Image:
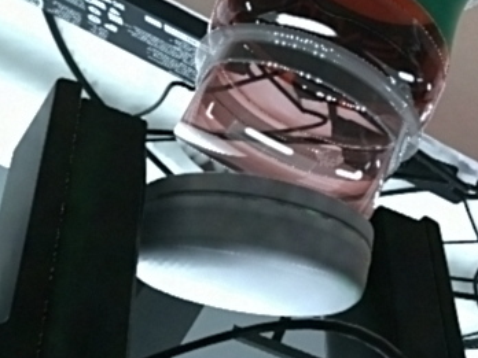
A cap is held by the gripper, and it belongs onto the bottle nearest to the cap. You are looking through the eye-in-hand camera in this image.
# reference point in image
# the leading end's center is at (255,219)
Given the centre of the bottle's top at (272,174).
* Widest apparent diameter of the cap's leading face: 238 px
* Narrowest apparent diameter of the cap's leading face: 78 px
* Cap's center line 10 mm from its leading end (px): (245,276)
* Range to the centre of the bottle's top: 13.4 cm
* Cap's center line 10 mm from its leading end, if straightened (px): (231,272)
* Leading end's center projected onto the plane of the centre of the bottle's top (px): (269,187)
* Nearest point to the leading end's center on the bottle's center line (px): (257,207)

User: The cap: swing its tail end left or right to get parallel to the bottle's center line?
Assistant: Left

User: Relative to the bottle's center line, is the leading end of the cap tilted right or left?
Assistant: Left

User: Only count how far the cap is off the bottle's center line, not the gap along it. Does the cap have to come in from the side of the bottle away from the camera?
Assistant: Yes

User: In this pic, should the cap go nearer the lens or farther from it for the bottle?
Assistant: Nearer
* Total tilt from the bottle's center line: 14°
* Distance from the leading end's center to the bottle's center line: 6 mm
